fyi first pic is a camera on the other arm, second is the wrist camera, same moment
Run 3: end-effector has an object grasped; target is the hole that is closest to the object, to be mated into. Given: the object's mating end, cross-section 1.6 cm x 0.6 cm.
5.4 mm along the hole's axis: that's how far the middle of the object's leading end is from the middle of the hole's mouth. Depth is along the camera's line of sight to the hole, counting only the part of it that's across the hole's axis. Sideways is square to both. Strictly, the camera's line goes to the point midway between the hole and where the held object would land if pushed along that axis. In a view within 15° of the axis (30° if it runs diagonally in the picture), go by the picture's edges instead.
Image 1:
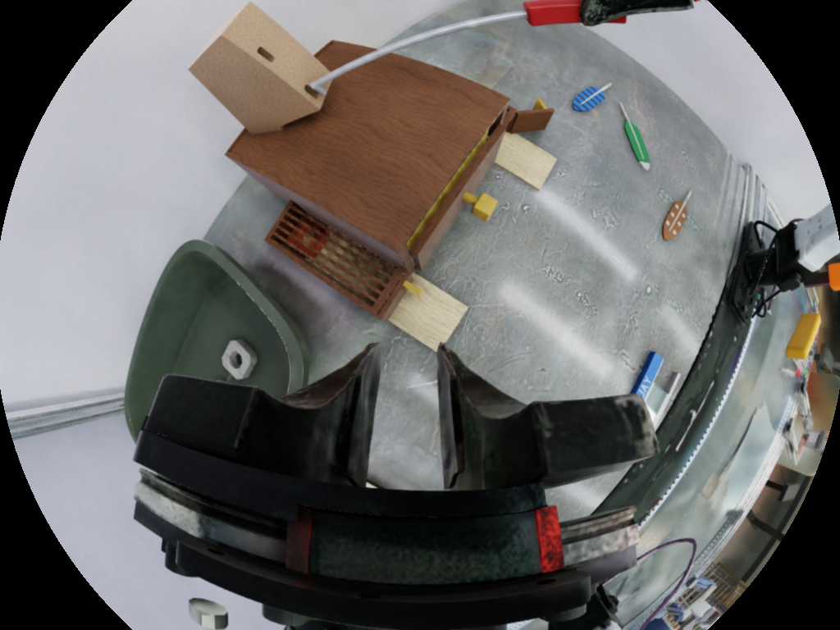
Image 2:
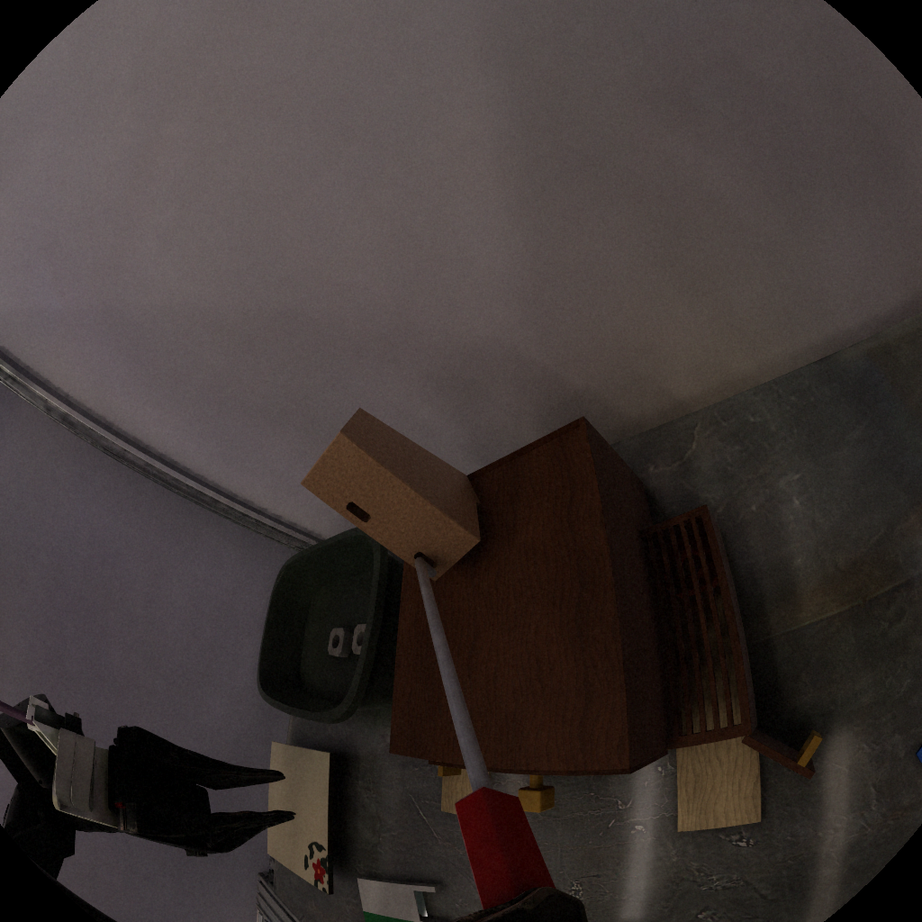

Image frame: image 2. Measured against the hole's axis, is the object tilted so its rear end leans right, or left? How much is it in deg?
right, 9 deg

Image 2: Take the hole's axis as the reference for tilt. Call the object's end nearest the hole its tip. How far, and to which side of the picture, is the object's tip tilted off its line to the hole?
9° to the left

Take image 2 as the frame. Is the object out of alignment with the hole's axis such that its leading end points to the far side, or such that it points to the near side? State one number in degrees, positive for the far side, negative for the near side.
10

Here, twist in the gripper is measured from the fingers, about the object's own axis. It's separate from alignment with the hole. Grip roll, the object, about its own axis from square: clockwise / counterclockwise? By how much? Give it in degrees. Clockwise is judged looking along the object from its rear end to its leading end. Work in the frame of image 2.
clockwise, 4 deg

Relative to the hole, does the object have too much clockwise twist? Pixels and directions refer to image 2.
Yes.

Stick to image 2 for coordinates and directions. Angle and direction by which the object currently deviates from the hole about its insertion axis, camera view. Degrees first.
5° clockwise
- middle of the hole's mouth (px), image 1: (311, 91)
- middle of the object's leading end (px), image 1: (316, 89)
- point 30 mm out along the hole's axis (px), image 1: (339, 80)
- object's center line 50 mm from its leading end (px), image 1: (370, 63)
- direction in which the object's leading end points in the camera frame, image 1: [-0.93, 0.11, 0.36]
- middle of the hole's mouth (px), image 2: (425, 560)
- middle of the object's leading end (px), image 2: (425, 565)
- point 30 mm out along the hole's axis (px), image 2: (423, 590)
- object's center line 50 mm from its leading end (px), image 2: (436, 607)
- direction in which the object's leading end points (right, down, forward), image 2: [-0.20, -0.22, 0.96]
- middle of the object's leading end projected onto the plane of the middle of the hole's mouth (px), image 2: (425, 560)
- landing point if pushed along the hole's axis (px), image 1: (311, 91)
